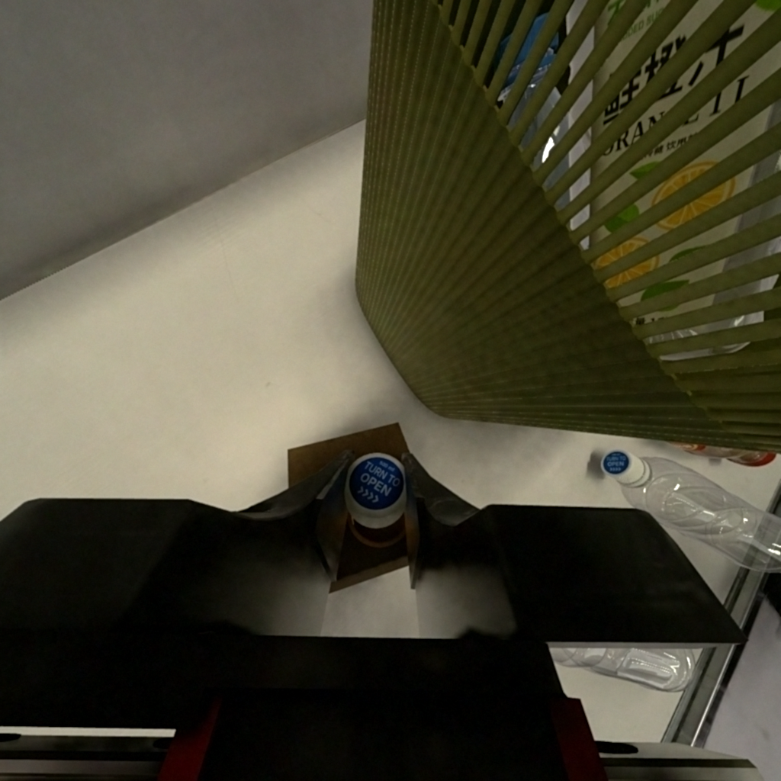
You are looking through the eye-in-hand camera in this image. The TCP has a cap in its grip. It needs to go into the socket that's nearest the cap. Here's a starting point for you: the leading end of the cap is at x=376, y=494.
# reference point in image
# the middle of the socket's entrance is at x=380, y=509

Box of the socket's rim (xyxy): [351, 481, 409, 542]
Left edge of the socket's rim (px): x=351, y=515
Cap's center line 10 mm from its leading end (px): x=376, y=486
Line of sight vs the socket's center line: 19.3°
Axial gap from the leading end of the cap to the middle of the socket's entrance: 22 mm
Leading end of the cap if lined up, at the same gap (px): x=378, y=493
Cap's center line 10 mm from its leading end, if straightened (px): x=375, y=486
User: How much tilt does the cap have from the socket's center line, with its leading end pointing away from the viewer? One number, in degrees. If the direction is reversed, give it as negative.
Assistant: 0.5
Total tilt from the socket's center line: 2.9°
